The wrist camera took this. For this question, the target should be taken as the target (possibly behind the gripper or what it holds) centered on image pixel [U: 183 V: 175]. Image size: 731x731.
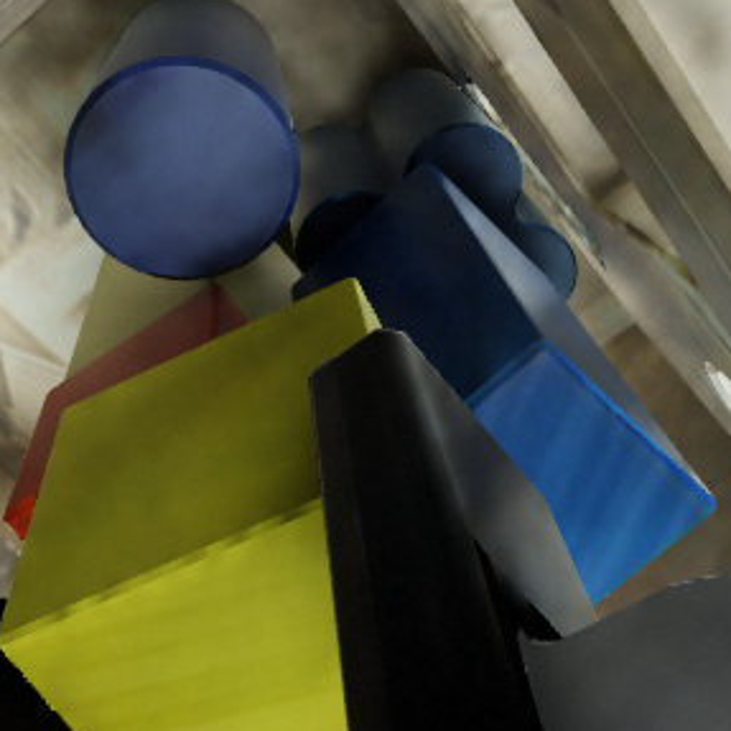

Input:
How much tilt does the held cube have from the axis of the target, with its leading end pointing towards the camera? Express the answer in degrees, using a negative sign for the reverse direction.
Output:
+3
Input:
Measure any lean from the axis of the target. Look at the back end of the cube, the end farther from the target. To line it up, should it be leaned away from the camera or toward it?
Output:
Toward it
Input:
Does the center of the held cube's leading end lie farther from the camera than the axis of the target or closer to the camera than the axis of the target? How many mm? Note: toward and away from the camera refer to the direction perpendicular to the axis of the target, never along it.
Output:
farther, 16.0 mm
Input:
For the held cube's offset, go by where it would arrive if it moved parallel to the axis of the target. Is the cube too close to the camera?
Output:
No.
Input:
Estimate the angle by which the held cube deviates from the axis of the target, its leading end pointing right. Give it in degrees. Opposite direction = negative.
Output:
0
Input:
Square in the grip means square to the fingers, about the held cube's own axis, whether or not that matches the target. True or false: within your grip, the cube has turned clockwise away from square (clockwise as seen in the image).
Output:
True
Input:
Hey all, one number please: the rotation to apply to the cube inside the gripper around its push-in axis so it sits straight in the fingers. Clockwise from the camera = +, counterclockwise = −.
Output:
-12°
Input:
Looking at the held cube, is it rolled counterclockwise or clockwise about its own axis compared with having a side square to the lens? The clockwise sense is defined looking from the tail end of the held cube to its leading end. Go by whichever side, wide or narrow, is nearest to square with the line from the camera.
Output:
counterclockwise
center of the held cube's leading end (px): [278, 459]
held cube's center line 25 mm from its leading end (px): [290, 674]
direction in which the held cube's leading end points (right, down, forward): [-0.07, -0.42, 0.90]
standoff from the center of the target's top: 36.9 mm
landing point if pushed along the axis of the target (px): [265, 295]
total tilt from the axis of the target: 3°
